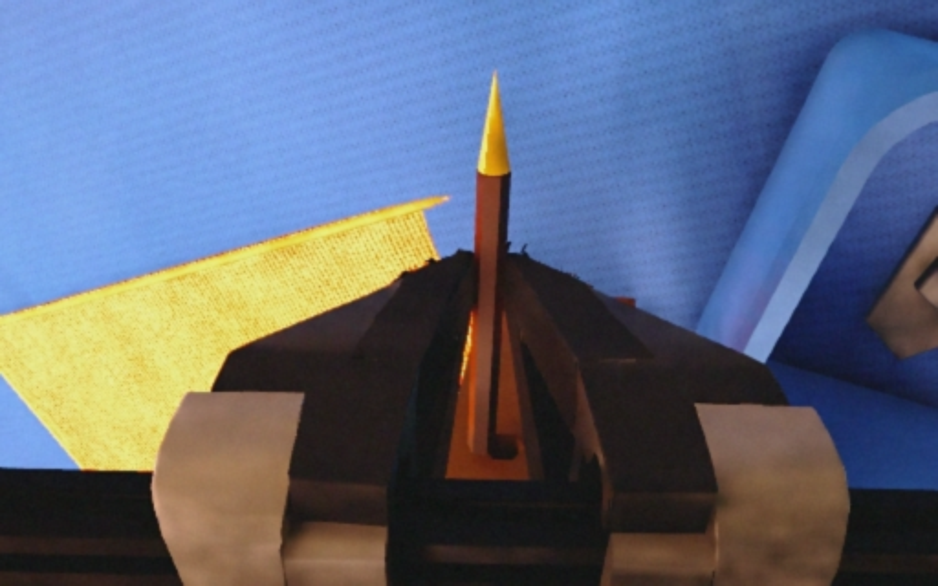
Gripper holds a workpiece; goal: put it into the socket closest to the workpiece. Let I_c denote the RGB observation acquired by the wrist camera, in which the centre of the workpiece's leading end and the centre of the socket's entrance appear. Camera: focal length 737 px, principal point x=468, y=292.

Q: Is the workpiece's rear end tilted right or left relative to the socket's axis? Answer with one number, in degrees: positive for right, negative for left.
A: +9

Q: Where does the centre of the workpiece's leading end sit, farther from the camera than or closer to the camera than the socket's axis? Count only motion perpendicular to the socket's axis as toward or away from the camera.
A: closer

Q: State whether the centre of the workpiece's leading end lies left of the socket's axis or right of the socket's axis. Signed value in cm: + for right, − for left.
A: -0.59

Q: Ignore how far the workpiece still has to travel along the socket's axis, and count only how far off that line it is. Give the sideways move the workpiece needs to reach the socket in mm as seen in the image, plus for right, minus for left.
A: +5.9 mm
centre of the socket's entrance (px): x=504, y=446
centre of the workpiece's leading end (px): x=481, y=447
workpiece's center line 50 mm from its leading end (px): x=490, y=280
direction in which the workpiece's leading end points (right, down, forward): [-0.03, 0.84, 0.54]
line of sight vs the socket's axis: 46°
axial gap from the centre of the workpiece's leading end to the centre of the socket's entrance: 0.21 cm
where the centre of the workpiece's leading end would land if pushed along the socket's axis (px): x=482, y=453
